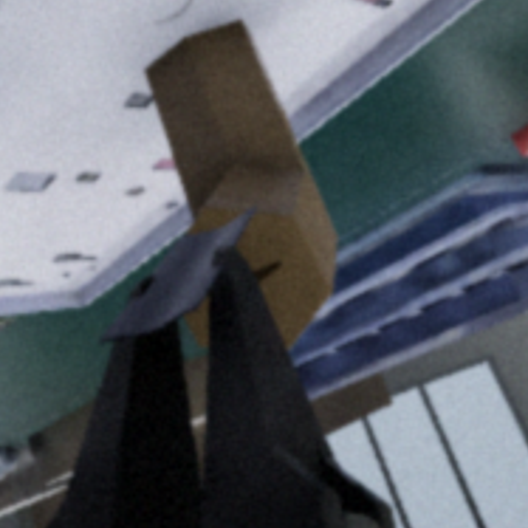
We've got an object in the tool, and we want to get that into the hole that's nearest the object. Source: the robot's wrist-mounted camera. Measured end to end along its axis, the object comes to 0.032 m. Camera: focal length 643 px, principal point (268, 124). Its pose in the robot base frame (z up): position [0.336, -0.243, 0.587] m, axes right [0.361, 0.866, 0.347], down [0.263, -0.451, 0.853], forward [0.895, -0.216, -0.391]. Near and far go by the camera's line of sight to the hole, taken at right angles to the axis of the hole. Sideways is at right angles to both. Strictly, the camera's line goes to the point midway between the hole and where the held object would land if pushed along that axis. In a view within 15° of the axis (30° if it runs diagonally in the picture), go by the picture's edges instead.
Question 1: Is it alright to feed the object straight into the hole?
No. Swing the object's rear end 2.3 deg right and 4.3 deg to the near side, pivoting on its leading end. Move the object 8.4 mm right and 12.3 mm to the far side. Then slide it straight in.
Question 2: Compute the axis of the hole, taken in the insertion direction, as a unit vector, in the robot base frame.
[0.86, 0.00, -0.51]
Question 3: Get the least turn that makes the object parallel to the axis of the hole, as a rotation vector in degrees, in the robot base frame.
[-2, -1, -4]
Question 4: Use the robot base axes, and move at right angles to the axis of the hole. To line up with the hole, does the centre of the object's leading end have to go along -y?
yes
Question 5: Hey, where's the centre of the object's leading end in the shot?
(219, 225)
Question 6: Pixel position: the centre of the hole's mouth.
(244, 283)
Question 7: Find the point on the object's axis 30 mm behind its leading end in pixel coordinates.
(154, 322)
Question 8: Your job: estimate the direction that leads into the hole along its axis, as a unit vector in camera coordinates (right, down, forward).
[0.13, -0.21, 0.97]
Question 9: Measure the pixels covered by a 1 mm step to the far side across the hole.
4.9
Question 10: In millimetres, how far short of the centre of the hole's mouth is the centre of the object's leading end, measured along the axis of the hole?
8.6 mm
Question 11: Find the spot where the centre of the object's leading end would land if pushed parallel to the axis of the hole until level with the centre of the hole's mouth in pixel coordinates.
(228, 208)
